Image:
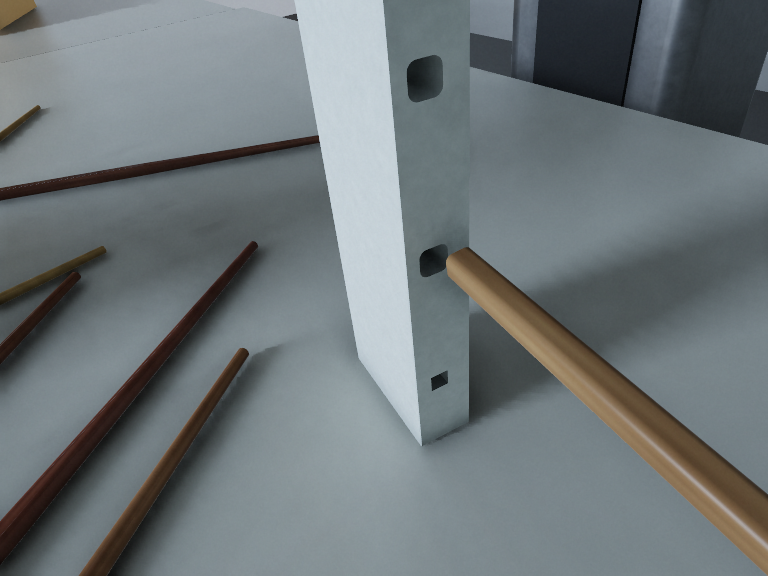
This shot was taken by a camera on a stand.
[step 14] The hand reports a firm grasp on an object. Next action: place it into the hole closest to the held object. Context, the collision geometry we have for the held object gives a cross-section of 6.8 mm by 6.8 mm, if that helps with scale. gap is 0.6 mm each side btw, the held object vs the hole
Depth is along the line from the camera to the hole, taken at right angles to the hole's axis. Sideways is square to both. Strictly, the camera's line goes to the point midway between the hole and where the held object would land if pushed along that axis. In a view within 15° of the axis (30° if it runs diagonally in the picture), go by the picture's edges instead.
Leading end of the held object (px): [457, 260]
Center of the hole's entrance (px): [433, 260]
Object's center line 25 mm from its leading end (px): [528, 323]
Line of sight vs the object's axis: 47 deg
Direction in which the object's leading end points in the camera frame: [-0.45, -0.52, 0.72]
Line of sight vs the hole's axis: 46 deg
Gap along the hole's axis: 7 mm
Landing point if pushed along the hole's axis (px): [440, 246]
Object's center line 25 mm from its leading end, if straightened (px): [530, 322]
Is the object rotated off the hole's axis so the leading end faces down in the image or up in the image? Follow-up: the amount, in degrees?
1 deg up
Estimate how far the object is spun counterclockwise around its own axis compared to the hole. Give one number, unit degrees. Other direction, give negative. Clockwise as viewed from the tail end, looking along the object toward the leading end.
6
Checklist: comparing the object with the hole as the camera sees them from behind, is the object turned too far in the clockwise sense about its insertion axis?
No
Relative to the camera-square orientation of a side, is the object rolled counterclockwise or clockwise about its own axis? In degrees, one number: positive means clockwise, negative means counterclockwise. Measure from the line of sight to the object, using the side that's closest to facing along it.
30
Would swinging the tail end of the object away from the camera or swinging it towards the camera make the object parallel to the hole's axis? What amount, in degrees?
0 deg
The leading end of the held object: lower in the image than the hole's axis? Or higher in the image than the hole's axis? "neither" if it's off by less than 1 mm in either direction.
Higher
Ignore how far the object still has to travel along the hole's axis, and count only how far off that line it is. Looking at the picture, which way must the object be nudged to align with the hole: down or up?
Down
